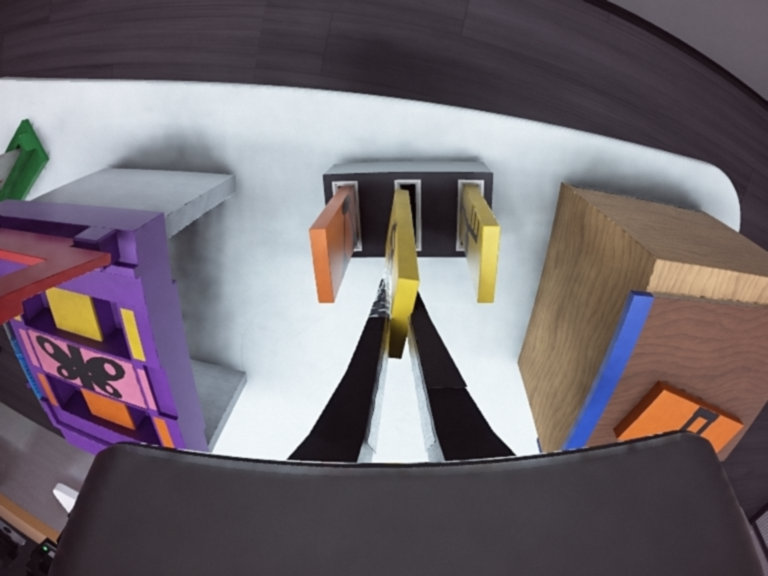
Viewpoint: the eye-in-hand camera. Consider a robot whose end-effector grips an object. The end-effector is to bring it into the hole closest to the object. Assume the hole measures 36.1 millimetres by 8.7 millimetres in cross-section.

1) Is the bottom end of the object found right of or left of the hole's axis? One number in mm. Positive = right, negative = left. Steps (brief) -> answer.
Leading end at [396, 218], hole at [408, 216]
Gap along the axis ≈ 4.5 mm
Pushed straight in, it lands at [397, 216]
Its miss has a component of 11.1 px left
Scale that way ≈ 1.82 px/mm
Offset = 11.1 / 1.82 = 6.1 mm
Answer: -6.1
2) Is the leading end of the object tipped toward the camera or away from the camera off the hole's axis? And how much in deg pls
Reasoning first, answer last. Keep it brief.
If it were straight, the object would be seen about 19° from end-on
It's seen about 22° from end-on
Its rear end leans 22 - 19 = 3° away from the camera, so its leading end points toward the camera
Answer: toward, 3°
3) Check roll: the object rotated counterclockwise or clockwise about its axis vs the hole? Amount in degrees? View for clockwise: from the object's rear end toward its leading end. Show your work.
Across its leading end, its midline runs from [390, 217] to [403, 219]
Matched to the hole, that would run from [390, 219] to [403, 218]
So it's rolled about 11° clockwise
Answer: clockwise, 11°
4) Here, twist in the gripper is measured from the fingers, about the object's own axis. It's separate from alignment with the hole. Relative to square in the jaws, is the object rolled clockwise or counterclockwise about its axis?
clockwise
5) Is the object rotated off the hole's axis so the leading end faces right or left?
left
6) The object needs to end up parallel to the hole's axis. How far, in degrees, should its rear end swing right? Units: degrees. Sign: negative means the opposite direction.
-4
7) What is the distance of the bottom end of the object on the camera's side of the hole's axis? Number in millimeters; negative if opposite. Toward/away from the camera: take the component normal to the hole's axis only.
-0.7
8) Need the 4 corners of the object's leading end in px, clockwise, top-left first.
[395, 188], [408, 190], [398, 247], [385, 245]
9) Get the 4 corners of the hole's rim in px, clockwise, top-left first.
[397, 183], [417, 182], [418, 247], [399, 247]
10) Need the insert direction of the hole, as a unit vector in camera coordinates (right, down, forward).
[0.08, -0.48, 0.88]
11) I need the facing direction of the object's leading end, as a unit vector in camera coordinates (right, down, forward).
[0.02, -0.53, 0.85]
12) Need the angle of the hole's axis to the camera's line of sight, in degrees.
18°
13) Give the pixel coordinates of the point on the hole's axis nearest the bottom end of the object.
[408, 218]
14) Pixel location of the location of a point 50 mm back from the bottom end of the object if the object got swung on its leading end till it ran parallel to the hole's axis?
[390, 256]
